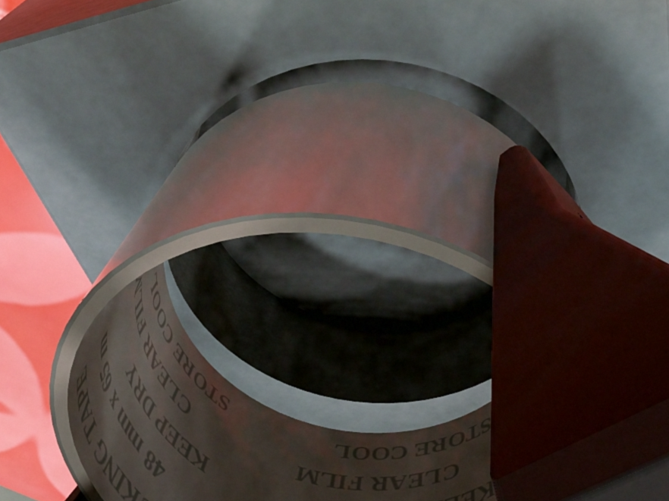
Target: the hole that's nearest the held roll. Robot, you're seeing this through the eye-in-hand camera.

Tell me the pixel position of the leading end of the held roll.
x=357, y=288

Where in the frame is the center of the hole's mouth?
x=368, y=259

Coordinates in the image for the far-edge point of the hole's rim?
x=349, y=401

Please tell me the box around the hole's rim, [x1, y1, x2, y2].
[163, 59, 582, 403]

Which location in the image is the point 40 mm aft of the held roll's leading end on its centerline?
x=330, y=436

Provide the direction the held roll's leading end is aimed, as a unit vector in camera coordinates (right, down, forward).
[0.12, -0.55, 0.83]

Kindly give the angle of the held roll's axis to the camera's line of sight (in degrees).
34.8 degrees

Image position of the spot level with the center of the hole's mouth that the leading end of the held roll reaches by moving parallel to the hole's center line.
x=361, y=261

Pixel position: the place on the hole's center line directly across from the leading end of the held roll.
x=364, y=286

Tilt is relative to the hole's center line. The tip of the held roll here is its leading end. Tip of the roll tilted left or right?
Right

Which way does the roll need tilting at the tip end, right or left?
Left

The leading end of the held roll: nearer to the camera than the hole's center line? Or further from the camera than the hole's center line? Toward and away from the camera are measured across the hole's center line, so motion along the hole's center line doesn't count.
Further

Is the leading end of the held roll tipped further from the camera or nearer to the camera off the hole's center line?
Further

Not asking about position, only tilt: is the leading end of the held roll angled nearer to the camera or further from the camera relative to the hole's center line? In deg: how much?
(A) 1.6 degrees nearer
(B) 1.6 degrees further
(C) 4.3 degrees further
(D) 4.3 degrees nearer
C
